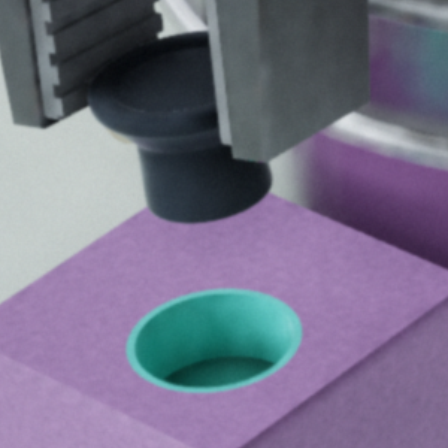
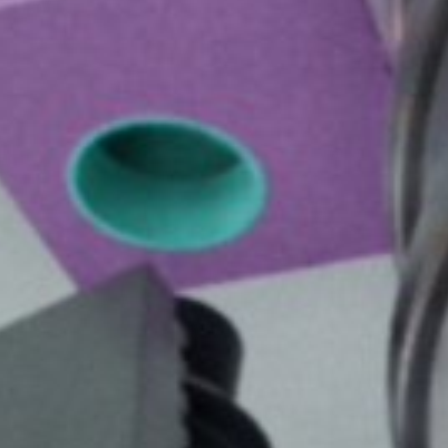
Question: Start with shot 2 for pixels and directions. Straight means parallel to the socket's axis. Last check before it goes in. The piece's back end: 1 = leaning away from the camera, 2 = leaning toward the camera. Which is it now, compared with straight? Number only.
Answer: 2
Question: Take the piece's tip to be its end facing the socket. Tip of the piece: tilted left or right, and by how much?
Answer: Right by 2°
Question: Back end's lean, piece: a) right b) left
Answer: b
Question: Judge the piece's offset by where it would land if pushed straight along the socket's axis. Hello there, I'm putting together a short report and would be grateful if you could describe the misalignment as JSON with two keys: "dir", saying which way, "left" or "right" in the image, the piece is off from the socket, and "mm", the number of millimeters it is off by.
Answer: {"dir": "right", "mm": 2.2}
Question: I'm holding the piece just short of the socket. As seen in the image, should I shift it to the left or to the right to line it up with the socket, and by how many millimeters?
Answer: To the left, 2.2 mm
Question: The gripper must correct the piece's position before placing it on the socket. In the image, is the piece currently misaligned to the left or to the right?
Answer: To the right
